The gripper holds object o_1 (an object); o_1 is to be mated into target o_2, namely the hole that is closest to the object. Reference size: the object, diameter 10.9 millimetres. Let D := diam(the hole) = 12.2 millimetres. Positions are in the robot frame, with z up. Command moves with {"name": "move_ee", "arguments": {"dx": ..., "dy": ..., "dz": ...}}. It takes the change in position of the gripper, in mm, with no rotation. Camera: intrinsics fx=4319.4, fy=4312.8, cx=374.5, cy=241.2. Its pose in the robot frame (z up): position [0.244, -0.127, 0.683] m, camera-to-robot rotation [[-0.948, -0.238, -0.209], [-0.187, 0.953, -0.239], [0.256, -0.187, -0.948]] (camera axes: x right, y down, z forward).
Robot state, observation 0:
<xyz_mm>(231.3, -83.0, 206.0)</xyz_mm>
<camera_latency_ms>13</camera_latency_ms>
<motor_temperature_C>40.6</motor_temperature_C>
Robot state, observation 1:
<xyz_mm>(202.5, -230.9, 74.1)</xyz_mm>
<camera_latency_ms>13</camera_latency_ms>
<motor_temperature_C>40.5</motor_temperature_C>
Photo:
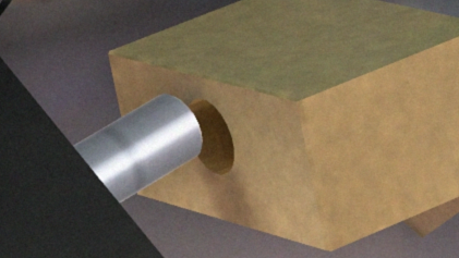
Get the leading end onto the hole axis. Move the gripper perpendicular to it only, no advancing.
{"name": "move_ee", "arguments": {"dx": -2.5, "dy": 2.7, "dz": 1.5}}
